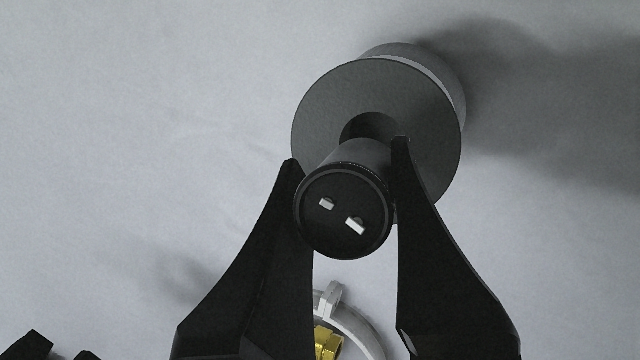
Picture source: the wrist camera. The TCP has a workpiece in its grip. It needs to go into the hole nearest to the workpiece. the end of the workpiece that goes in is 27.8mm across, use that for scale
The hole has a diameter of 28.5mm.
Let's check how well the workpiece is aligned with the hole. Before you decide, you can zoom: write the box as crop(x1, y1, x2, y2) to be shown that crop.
crop(280, 70, 470, 260)
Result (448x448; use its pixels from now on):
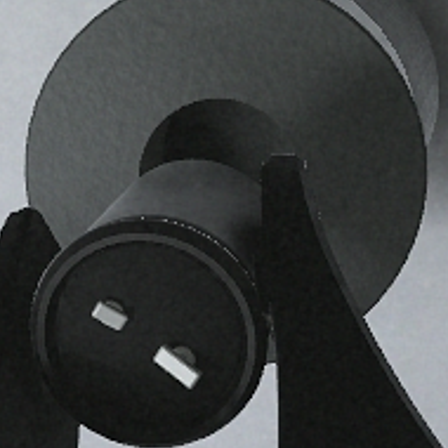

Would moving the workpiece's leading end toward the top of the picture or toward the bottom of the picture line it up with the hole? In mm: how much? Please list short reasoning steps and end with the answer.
Leading end at [197, 246], hole at [218, 179]
Gap along the axis ≈ 29.6 mm
Pushed straight in, it lands at [219, 204]
Its miss has a component of 25.3 px toward the bottom of the picture
Scale that way ≈ 5.53 px/mm
Offset = 25.3 / 5.53 = 4.6 mm
=> 4.6 mm up

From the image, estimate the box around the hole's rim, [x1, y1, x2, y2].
[138, 98, 299, 256]

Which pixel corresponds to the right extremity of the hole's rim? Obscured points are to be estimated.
[299, 182]

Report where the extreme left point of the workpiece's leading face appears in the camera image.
[109, 241]

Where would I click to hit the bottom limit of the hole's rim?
[215, 256]

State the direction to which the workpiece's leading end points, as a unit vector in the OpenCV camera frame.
[0.23, -0.26, 0.94]

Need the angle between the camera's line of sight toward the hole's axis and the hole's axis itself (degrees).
13

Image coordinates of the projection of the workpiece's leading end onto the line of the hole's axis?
[195, 217]

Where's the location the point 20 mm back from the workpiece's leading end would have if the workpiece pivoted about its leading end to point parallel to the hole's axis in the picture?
[177, 282]
